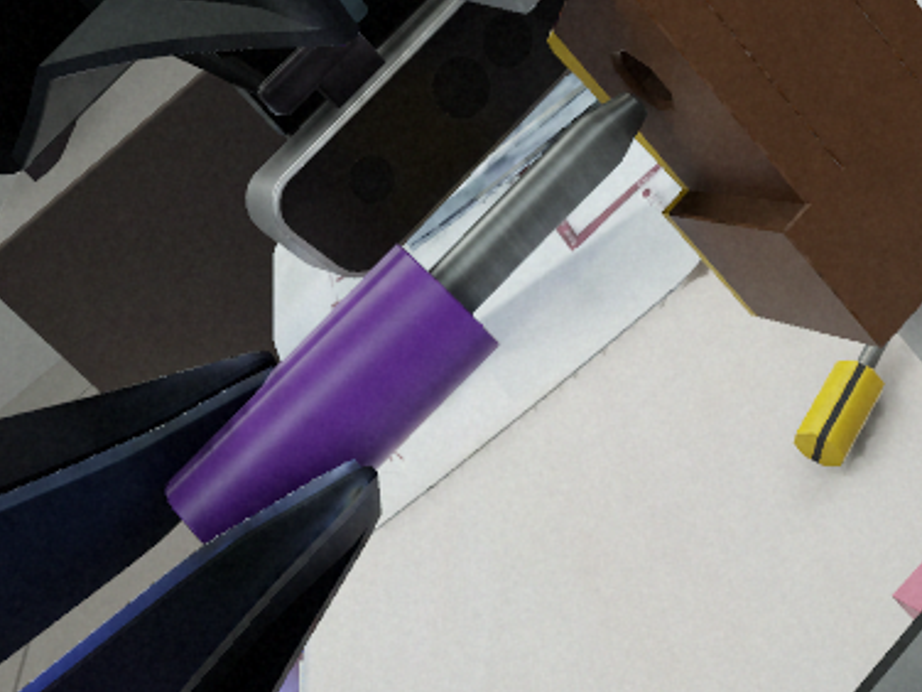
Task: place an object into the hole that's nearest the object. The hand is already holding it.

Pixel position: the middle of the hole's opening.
(642, 80)
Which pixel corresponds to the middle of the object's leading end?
(637, 101)
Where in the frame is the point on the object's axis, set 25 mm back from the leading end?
(480, 261)
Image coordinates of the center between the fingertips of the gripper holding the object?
(323, 439)
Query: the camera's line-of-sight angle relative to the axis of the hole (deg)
71
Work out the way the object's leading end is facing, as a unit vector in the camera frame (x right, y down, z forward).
[0.70, -0.71, -0.01]
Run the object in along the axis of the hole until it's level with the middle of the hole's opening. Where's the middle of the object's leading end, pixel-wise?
(643, 94)
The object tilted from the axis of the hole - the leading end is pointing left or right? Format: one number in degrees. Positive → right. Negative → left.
1
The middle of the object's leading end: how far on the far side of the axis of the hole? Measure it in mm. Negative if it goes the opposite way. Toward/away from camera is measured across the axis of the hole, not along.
3.3
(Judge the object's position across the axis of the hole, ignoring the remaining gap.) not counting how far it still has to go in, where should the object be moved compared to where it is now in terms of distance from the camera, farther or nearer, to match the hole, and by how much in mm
nearer, 3.3 mm
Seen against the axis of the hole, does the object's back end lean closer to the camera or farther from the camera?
Farther
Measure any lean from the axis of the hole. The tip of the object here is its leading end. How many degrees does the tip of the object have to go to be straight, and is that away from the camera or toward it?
8°, away from the camera
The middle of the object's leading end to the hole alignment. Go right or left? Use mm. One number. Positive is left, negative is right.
1.2
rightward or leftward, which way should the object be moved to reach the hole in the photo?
leftward
